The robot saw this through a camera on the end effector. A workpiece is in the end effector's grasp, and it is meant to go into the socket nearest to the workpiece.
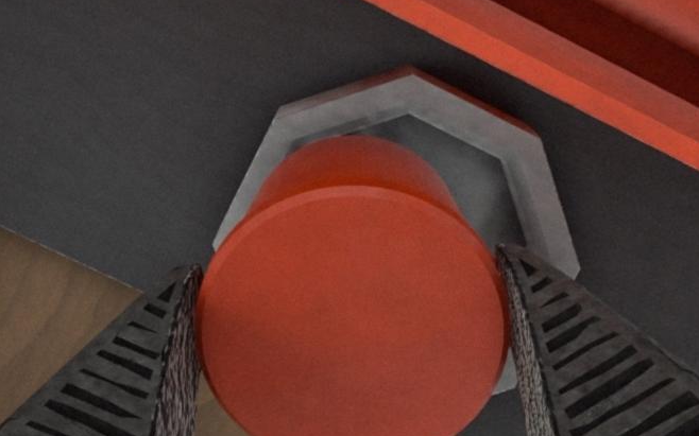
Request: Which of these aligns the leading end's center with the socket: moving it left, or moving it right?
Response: Right

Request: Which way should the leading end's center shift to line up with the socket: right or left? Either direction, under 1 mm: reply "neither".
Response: Right

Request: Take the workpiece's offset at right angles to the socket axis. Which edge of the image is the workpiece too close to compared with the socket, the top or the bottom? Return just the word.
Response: top

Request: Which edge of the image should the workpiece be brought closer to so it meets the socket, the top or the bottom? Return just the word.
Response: bottom

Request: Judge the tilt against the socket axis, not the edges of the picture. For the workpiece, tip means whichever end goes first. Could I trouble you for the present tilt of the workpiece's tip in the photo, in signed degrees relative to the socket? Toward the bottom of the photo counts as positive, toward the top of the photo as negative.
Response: -9°

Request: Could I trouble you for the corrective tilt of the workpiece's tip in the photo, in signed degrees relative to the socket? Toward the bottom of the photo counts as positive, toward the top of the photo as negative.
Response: +9°

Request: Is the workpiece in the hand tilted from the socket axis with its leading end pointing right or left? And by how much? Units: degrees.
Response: Right, 1 degree

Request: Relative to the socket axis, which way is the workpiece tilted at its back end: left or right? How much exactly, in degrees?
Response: Left, 1 degree
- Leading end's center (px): [354, 234]
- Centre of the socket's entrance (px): [396, 256]
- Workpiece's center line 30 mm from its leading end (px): [353, 323]
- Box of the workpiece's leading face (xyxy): [248, 133, 459, 329]
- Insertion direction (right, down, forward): [-0.03, -0.19, 0.98]
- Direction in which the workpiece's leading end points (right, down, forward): [-0.02, -0.34, 0.94]
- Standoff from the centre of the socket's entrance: 6 mm
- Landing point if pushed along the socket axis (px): [353, 226]
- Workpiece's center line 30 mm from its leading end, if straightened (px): [355, 290]
